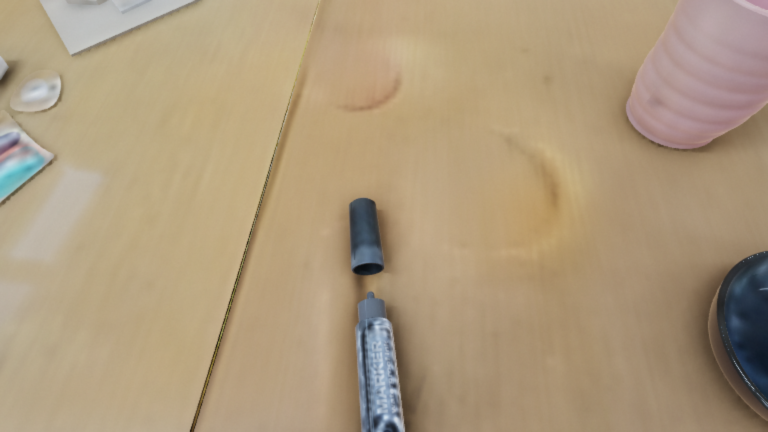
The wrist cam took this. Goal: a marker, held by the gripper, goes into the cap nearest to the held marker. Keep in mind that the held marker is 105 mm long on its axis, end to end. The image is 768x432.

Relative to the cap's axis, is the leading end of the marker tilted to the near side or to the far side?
far side
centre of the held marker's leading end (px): [370, 291]
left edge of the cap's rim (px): [353, 270]
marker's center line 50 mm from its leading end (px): [379, 388]
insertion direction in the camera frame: [-0.11, -0.86, 0.50]
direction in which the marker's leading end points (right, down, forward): [-0.10, -0.80, 0.59]
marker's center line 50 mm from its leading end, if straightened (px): [379, 390]
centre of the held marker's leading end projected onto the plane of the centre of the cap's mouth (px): [368, 268]
